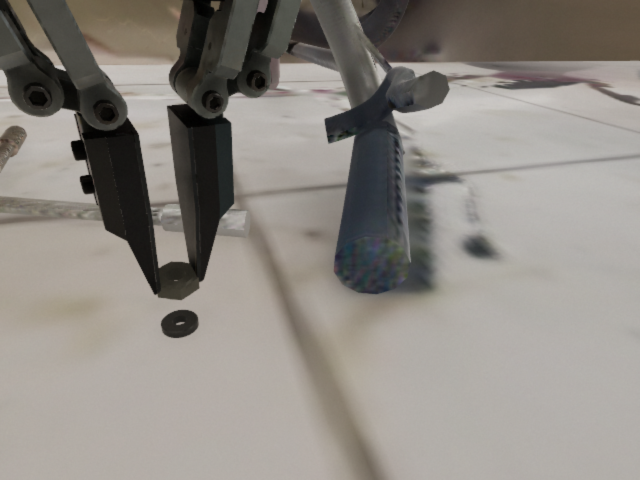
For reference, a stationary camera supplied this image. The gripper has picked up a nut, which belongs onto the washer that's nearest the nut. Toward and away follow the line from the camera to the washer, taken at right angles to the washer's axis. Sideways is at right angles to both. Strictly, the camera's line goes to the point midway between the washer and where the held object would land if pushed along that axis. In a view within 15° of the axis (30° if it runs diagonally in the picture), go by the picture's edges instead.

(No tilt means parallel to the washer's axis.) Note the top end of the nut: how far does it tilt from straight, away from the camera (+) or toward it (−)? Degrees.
-7°
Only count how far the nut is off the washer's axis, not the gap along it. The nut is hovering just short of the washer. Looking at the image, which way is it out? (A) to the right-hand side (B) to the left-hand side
A
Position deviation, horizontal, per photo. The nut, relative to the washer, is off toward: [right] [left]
Right
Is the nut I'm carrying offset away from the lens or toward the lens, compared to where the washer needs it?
It's offset away from the lens.
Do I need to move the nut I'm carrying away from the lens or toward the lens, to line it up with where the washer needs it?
I need to move it toward the lens.
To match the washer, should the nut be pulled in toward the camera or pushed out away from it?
Pulled in
